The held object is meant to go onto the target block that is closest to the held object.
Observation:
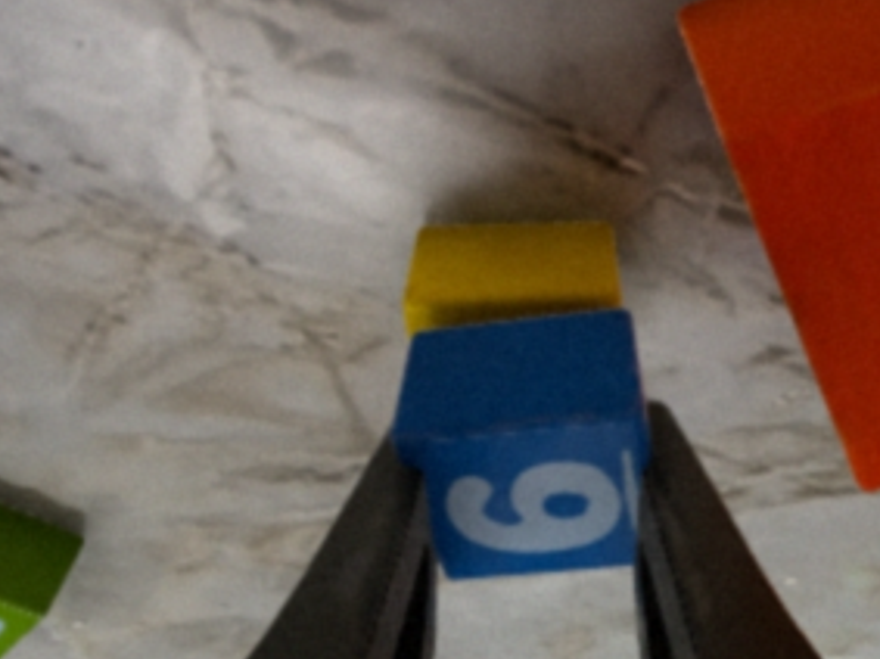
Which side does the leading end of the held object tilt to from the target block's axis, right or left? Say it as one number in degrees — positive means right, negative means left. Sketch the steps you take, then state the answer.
Leading end at (537, 390)
10 mm back along its center line: (536, 464)
If it were straight, that would be at (537, 465)
The difference has a component of 1.1 px left
At about 8.34 px/mm, that's 1.1 / 8.34 = 0.1 mm
Its tail end leans asin(0.1 / 10) = 1° that way, so its leading end points right
So: +1
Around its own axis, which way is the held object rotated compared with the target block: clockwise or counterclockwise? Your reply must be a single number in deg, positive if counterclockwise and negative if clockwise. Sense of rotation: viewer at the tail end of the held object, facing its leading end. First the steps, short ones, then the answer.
Across its leading end, its midline runs from (435, 401) to (643, 379)
Matched to the target block, that would run from (432, 391) to (643, 389)
So it's rolled about 8° counterclockwise
So: +8
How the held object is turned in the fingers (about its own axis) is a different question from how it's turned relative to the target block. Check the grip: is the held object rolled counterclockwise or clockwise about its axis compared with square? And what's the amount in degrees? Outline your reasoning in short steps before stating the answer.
Across its leading end, its midline runs from (435, 401) to (643, 379)
Square in the fingers, that would run from (432, 390) to (643, 391)
So it's rolled about 9° counterclockwise
So: Counterclockwise, 9°
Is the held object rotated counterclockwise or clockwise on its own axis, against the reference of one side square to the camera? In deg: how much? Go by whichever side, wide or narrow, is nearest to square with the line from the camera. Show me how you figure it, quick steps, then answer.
Across its leading end, its midline runs from (435, 401) to (643, 379)
Square to the camera, that would run from (432, 388) to (643, 393)
So it's rolled about 11° counterclockwise
So: Counterclockwise, 11°
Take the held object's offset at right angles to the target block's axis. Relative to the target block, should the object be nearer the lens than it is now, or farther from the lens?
Farther
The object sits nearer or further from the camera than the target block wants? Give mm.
Nearer, 1.7 mm.
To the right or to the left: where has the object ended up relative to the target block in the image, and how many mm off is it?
To the right, 3.0 mm
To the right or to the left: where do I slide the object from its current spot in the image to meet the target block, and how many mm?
To the left, 3.0 mm
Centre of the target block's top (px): (515, 375)
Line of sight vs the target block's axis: 52°
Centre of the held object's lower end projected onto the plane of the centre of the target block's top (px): (537, 368)
